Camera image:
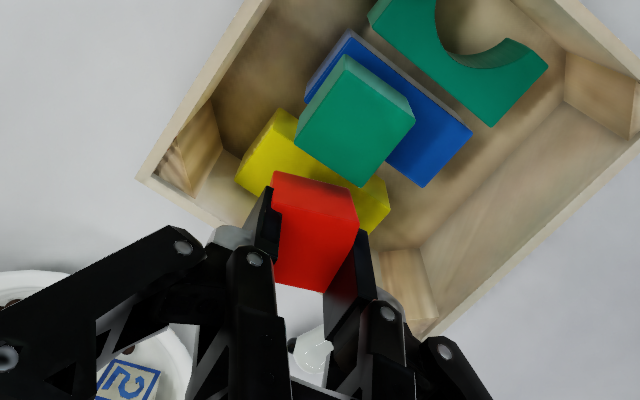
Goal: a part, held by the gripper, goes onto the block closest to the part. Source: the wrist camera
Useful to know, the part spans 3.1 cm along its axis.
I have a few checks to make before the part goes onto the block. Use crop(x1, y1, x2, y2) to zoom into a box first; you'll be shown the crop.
crop(150, 60, 450, 360)
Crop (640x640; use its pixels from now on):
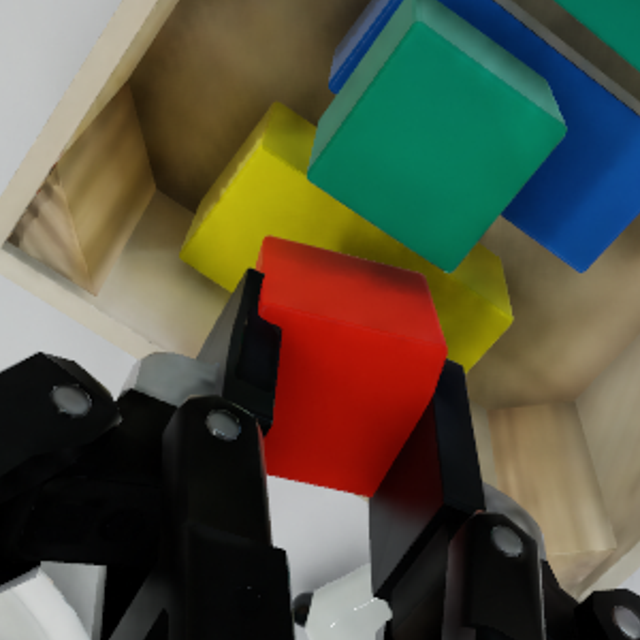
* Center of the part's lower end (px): (324, 323)
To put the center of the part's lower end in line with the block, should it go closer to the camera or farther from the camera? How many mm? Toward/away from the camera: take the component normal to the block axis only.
Farther, 1.5 mm
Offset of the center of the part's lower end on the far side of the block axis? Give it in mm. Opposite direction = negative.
-1.5
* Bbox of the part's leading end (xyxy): [225, 231, 426, 408]
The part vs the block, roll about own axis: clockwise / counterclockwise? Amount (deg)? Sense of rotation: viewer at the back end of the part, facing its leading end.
Counterclockwise, 20°
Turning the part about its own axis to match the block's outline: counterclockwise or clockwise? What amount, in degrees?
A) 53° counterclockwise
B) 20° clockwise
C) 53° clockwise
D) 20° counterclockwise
B
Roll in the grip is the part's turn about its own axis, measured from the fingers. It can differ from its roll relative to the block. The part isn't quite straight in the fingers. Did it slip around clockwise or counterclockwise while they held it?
It slipped around counterclockwise, 12 degrees.
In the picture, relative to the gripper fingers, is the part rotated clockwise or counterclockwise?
It's rotated counterclockwise.
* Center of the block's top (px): (347, 290)
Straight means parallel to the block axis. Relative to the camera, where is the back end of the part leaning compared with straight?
Toward the camera
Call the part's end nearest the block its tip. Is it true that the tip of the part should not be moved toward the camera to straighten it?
No
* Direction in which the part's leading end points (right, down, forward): [-0.07, -0.40, 0.91]
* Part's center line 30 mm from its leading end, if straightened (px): (313, 413)
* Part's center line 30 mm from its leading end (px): (331, 406)
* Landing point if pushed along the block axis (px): (329, 281)
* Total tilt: 6°
